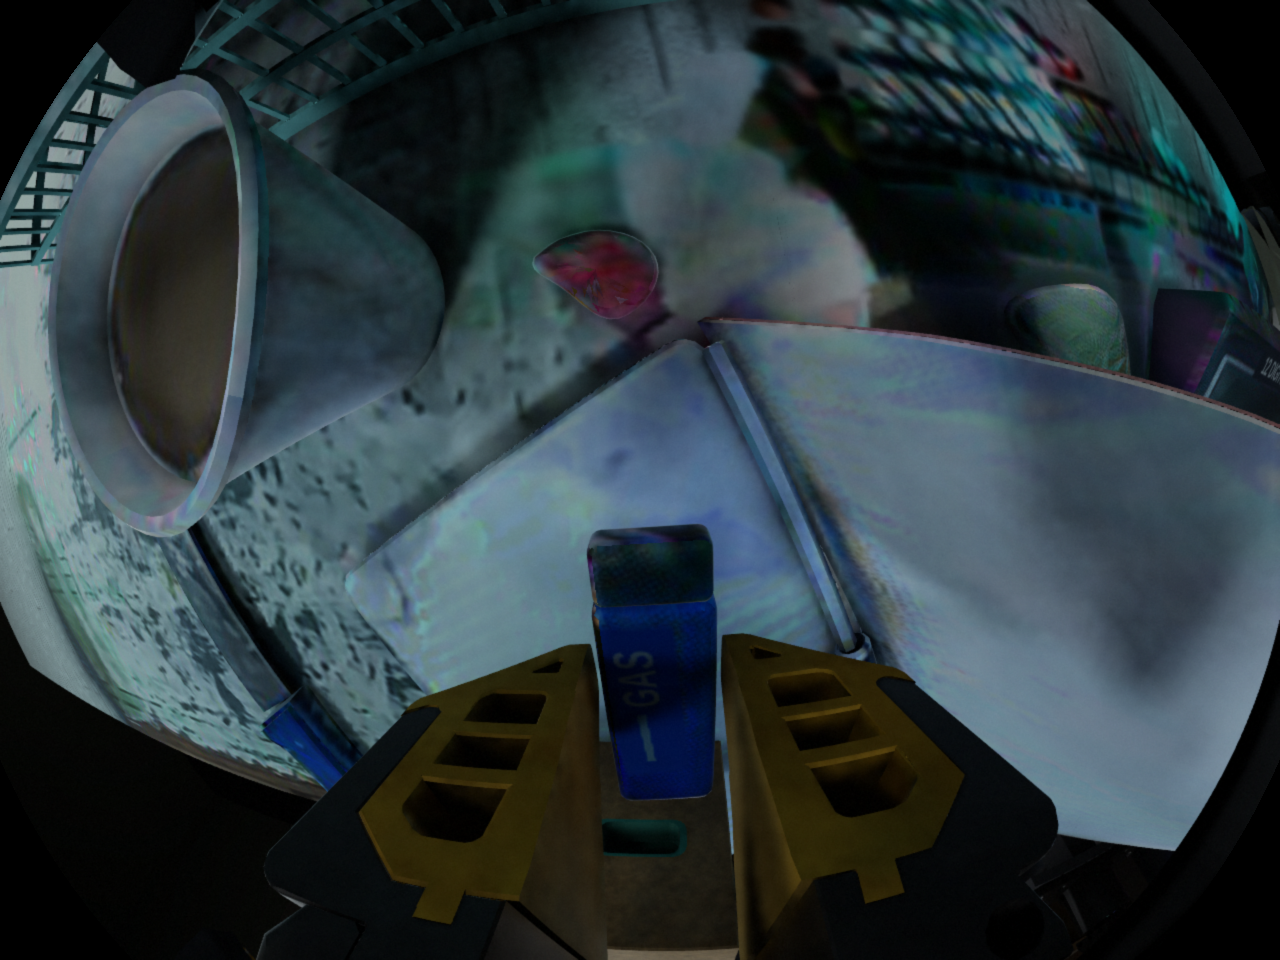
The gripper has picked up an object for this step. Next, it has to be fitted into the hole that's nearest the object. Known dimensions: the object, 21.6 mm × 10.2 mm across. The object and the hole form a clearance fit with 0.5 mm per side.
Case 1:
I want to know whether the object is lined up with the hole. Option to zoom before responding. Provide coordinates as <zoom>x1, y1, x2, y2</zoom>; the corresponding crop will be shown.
<zoom>440, 450, 890, 900</zoom>
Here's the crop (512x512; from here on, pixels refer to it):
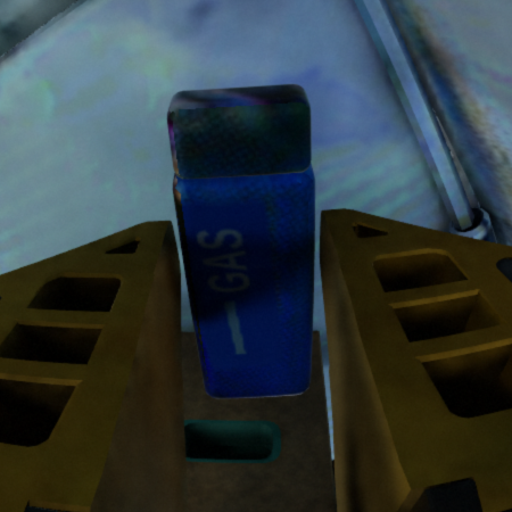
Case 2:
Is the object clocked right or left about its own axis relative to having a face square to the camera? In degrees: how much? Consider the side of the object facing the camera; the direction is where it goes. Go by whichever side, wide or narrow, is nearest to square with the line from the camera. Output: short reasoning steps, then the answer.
Across its leading end, its midline runs from [207, 385] to [307, 380]
Square to the camera, that would run from [207, 386] to [307, 379]
So it's rolled about 1° left
Answer: 1 deg left
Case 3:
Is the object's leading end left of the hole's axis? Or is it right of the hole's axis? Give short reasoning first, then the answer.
Leading end at [257, 384], hole at [226, 441]
Gap along the axis ≈ 27.7 mm
Pushed straight in, it lands at [259, 445]
Its miss has a component of 32.4 px right
Scale that way ≈ 4.15 px/mm
Offset = 32.4 / 4.15 = 7.8 mm
Answer: Right
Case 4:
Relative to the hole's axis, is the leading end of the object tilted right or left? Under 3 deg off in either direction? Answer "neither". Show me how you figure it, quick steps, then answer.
Leading end at [257, 384]
50 mm back along its center line: [244, 192]
If it were straight, that would be at [251, 193]
The difference has a component of 7.0 px left
At about 6.43 px/mm, that's 7.0 / 6.43 = 1.1 mm
Its rear end leans asin(1.1 / 50) = 1° that way, so its leading end points right
Answer: neither
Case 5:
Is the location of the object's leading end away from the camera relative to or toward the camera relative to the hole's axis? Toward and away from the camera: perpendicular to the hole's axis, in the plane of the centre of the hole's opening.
Toward
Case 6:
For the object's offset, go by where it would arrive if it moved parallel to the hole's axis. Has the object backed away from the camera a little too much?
No
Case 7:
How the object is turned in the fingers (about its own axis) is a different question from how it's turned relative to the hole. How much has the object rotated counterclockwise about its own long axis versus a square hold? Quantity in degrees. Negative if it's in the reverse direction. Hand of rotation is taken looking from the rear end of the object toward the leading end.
0
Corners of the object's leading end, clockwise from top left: [208, 369], [305, 364], [309, 397], [206, 403]
